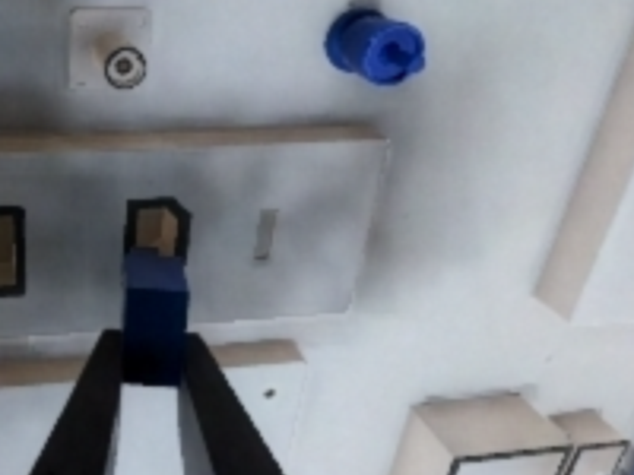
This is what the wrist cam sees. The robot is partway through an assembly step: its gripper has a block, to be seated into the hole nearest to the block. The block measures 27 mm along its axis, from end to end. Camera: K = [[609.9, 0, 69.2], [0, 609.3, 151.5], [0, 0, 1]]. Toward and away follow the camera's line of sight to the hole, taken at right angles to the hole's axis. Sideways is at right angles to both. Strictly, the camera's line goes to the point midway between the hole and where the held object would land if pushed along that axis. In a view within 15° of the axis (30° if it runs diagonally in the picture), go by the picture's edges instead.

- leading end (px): (147, 279)
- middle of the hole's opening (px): (156, 242)
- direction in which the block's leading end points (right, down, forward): [0.08, -0.23, 0.97]
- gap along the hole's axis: 3.0 mm
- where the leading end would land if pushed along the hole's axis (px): (144, 272)

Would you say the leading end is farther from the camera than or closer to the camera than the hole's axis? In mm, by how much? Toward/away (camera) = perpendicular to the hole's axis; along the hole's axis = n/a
farther, 6.5 mm

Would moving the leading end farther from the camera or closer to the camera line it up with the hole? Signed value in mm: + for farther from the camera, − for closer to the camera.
-6.5

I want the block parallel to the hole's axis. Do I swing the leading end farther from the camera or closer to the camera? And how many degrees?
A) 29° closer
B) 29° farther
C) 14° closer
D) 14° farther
C

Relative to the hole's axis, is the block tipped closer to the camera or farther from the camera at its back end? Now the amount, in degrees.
closer, 14°
